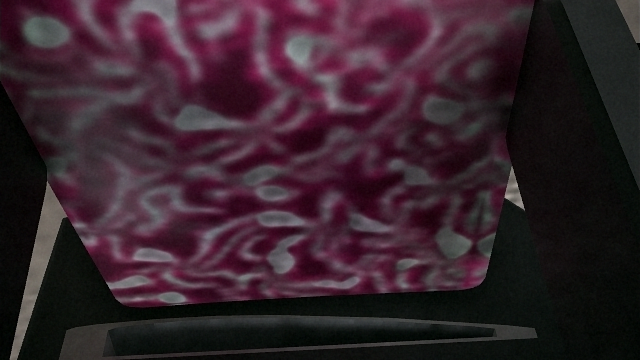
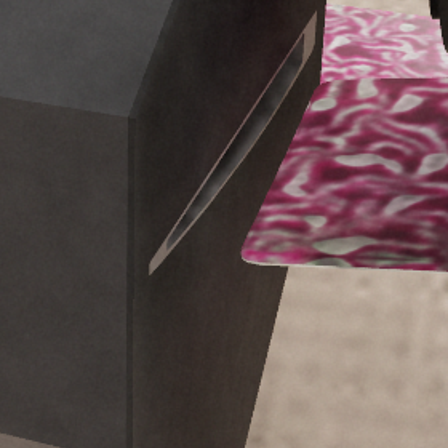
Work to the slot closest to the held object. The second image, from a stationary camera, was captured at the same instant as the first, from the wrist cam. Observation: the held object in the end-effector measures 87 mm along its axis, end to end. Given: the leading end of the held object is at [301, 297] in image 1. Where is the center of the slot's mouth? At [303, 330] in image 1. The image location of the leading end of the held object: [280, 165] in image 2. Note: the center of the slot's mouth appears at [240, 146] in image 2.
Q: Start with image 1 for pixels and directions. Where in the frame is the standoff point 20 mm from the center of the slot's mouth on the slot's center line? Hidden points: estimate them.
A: [304, 251]
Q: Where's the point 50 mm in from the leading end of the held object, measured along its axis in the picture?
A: [265, 58]
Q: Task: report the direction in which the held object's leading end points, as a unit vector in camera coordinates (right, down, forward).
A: [0.06, 0.64, 0.77]
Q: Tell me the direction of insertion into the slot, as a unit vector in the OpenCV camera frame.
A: [-0.03, 0.72, 0.69]
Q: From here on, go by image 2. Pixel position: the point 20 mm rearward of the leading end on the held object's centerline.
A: [420, 168]
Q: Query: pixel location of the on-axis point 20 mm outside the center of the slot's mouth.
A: [376, 168]
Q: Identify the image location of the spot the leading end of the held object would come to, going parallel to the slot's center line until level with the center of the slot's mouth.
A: [241, 158]
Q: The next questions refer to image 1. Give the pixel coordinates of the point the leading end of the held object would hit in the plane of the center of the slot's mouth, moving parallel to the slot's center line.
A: [300, 319]
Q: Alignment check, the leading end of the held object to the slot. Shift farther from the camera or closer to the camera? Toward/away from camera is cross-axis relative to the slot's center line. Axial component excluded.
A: Closer
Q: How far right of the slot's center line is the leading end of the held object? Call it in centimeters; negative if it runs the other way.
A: 0.0
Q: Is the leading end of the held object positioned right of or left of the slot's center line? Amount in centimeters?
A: 0.0 cm
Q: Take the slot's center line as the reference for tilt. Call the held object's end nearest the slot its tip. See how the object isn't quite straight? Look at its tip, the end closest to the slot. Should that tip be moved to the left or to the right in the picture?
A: Left
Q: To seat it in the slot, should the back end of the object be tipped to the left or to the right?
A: right
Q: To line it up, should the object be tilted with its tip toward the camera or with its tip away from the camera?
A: Tilt it 6.5° with its tip toward the camera.
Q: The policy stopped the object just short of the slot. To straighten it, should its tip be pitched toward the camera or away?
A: Its tip should be pitched toward the camera.
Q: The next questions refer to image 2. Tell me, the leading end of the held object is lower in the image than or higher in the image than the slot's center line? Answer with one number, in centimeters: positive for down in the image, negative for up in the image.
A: 0.2
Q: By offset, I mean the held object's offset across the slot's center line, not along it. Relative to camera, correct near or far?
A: Near
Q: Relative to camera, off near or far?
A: Far
